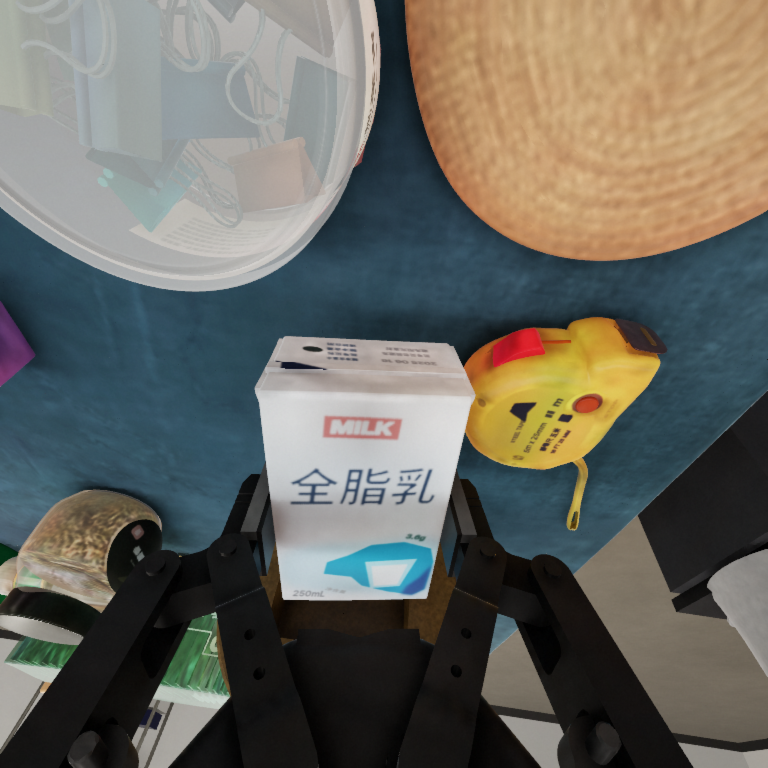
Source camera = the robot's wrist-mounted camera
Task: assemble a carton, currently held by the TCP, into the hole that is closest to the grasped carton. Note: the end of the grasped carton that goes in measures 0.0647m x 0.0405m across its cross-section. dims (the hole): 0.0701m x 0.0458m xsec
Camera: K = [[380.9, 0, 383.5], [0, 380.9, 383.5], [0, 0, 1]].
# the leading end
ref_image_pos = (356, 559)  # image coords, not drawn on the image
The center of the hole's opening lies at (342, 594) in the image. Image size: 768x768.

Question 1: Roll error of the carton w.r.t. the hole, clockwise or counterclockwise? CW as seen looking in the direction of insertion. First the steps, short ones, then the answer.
Across its leading end, its midline runs from (290, 558) to (422, 559)
Matched to the hole, that would run from (292, 551) to (422, 567)
So it's rolled about 7° counterclockwise
So: Counterclockwise
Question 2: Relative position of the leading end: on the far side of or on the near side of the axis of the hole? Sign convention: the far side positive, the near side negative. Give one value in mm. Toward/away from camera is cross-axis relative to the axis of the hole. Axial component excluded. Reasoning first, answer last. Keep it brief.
Leading end at (356, 559), hole at (342, 594)
Gap along the axis ≈ 31.5 mm
Pushed straight in, it lands at (356, 584)
Its miss has a component of 8.8 px to the far side
Scale that way ≈ 2.01 px/mm
Offset = 8.8 / 2.01 = 4.4 mm
So: 4.4
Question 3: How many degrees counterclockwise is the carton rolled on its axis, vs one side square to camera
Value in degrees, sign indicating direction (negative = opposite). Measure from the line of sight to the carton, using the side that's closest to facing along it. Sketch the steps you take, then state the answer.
Across its leading end, its midline runs from (290, 558) to (422, 559)
Square to the camera, that would run from (290, 557) to (422, 561)
So it's rolled about 2° counterclockwise
So: 2
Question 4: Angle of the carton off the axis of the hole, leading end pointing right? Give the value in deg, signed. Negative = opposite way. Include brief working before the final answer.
Leading end at (356, 559)
50 mm back along its center line: (360, 484)
If it were straight, that would be at (358, 503)
The difference has a component of 2.9 px right
At about 2.49 px/mm, that's 2.9 / 2.49 = 1.2 mm
Its tail end leans asin(1.2 / 50) = 1° that way, so its leading end points left
So: -1
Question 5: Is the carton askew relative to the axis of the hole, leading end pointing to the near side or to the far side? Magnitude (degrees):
Near side, 11 degrees
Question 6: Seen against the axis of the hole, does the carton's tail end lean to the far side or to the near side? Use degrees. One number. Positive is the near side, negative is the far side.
-11
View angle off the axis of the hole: 19 degrees
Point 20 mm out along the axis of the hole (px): (342, 579)
